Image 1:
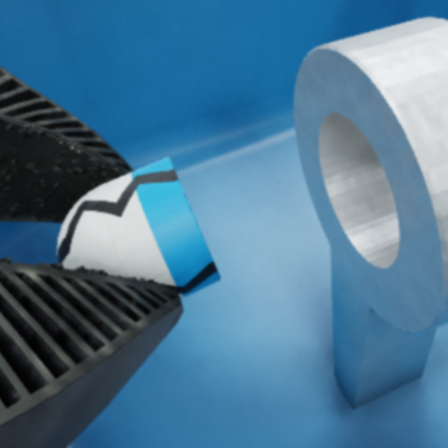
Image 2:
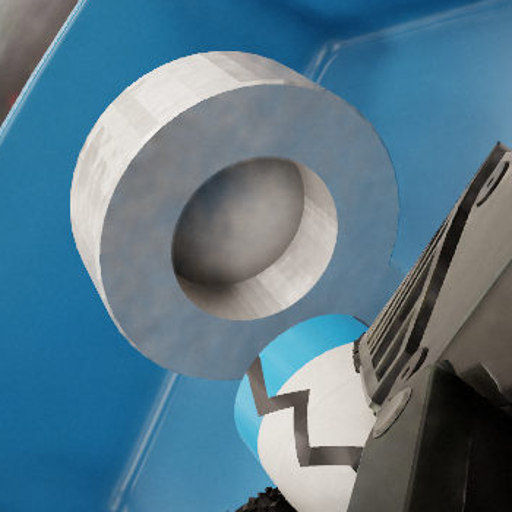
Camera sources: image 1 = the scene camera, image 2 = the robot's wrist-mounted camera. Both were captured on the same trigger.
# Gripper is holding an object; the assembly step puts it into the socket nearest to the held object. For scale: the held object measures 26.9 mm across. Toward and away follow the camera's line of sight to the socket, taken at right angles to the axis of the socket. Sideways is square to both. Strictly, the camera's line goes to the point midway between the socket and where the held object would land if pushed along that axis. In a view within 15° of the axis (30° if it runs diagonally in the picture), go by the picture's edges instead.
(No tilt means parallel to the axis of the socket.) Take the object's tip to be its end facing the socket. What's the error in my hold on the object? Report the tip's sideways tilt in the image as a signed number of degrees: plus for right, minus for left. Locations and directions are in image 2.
-2°
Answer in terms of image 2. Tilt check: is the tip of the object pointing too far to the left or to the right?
left
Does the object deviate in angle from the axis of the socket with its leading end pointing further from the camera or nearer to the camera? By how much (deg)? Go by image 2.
nearer, 9°
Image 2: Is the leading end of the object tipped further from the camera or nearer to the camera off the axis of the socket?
nearer
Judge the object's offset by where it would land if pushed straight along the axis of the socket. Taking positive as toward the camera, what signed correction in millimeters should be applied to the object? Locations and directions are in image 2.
+7.8 mm
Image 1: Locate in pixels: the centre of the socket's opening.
(355, 190)
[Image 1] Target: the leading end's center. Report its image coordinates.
(195, 217)
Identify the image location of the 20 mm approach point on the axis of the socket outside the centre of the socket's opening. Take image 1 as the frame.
(263, 223)
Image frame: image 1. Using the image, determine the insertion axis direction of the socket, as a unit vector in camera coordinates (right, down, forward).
[0.91, -0.28, 0.31]
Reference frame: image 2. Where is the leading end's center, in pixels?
(309, 385)
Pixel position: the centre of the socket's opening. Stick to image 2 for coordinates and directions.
(256, 241)
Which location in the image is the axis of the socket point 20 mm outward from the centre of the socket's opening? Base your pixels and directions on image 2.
(301, 288)
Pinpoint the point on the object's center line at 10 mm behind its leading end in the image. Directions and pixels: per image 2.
(343, 424)
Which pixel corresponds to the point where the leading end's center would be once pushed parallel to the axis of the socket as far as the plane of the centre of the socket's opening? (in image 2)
(242, 300)
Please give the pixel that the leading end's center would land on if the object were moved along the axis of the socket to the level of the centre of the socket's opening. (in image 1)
(328, 171)
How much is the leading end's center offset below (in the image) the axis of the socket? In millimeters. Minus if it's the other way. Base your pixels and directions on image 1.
-5.5
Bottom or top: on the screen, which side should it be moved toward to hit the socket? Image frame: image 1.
bottom
